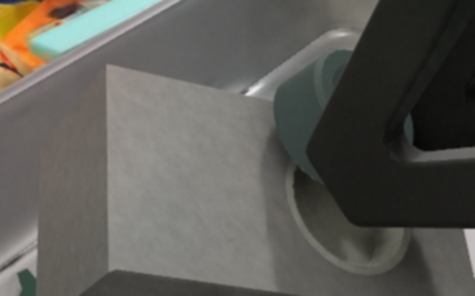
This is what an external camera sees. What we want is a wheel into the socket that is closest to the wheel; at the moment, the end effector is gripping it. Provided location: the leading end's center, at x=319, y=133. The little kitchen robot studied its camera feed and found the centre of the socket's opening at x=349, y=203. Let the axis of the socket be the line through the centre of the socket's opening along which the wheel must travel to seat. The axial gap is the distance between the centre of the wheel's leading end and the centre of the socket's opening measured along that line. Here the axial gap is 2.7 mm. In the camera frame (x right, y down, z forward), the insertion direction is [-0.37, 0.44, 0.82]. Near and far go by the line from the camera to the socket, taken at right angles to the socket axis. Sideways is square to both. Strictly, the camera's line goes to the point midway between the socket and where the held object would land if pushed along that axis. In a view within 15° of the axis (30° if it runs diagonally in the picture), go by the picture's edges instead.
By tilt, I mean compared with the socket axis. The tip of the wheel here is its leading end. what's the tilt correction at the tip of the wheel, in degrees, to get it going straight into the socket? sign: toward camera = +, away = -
-8°

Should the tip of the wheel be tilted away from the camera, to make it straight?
Yes

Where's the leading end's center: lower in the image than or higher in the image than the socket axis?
Higher
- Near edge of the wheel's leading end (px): x=285, y=154
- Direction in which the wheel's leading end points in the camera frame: [-0.50, 0.44, 0.74]
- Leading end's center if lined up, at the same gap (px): x=360, y=197
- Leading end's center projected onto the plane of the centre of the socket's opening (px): x=309, y=140
